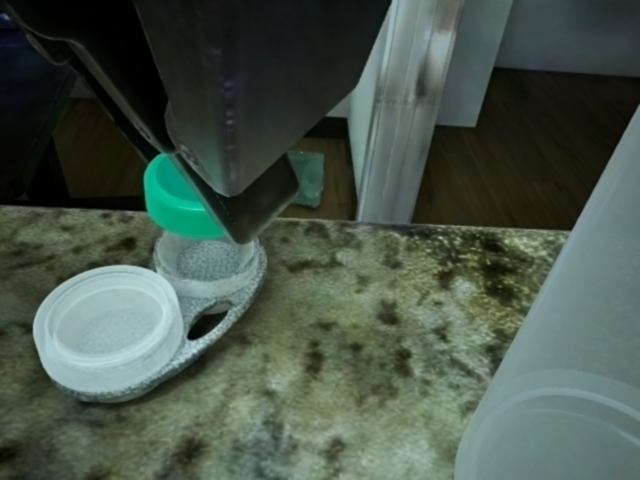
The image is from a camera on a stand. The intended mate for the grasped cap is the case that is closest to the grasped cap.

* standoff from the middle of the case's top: 11.8 mm
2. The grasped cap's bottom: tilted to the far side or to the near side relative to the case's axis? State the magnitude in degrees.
far side, 3°
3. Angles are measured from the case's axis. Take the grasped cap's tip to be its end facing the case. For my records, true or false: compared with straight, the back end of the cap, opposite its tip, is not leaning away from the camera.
True
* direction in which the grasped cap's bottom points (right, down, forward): [-0.09, 0.73, 0.68]
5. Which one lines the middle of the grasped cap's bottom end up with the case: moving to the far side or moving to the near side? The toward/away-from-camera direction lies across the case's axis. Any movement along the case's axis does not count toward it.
near side
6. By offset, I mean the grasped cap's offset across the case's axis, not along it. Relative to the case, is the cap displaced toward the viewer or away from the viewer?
Away from the viewer
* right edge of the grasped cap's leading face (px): (267, 194)
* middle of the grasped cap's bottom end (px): (208, 198)
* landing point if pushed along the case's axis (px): (210, 233)
